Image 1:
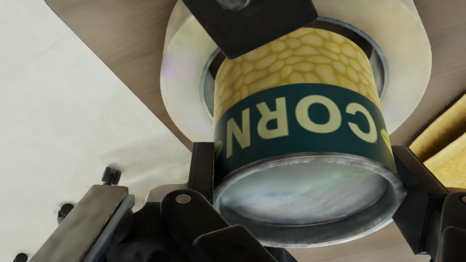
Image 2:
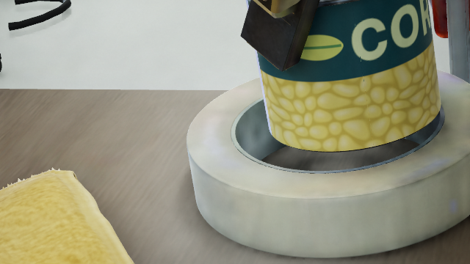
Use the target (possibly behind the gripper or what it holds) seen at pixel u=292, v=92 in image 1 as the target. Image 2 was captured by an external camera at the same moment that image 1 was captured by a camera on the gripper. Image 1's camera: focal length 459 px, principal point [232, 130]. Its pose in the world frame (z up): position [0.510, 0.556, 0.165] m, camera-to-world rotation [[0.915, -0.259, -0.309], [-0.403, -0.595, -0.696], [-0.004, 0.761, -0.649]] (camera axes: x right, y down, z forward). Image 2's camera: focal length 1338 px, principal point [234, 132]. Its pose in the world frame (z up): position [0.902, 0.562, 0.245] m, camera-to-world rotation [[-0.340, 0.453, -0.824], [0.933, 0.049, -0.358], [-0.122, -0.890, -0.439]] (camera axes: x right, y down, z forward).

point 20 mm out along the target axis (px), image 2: [331, 72]
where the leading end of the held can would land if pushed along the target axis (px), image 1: [291, 79]
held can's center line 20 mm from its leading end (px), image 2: [346, 64]
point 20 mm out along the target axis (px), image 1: [296, 128]
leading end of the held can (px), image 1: [292, 86]
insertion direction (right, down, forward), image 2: [0.12, 0.89, 0.44]
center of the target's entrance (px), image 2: [336, 121]
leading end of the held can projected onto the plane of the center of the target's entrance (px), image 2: [355, 124]
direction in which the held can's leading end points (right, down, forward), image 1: [0.00, -0.80, 0.59]
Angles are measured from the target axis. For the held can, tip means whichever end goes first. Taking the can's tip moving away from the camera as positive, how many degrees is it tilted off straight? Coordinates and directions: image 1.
-4°
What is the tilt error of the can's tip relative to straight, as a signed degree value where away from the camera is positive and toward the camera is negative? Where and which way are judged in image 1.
-4°
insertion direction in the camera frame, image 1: [0.00, -0.76, 0.65]
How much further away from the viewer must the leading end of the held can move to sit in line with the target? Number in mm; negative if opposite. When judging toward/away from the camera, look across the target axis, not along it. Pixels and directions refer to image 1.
+7.9
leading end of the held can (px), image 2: [354, 115]
